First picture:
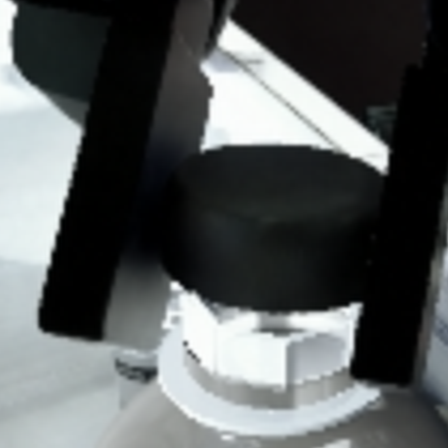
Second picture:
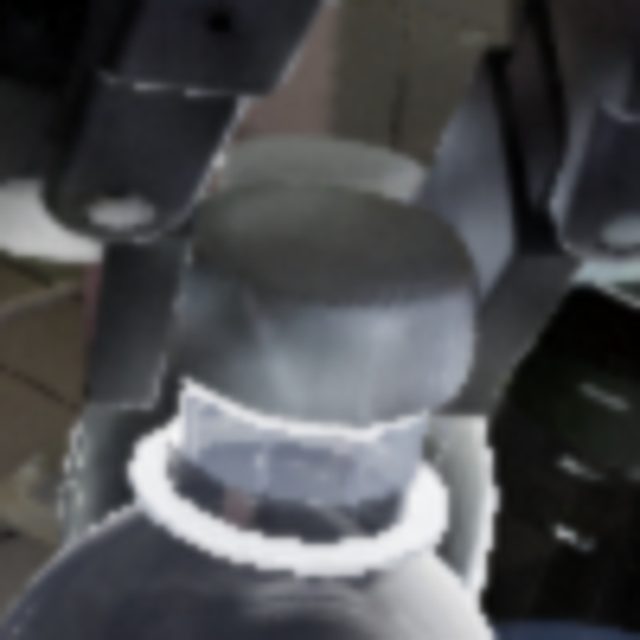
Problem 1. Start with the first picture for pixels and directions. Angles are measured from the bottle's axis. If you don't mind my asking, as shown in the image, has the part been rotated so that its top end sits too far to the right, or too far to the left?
Its top end sits 3° too far to the right.
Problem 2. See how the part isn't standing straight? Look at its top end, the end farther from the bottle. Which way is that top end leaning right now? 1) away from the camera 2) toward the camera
1
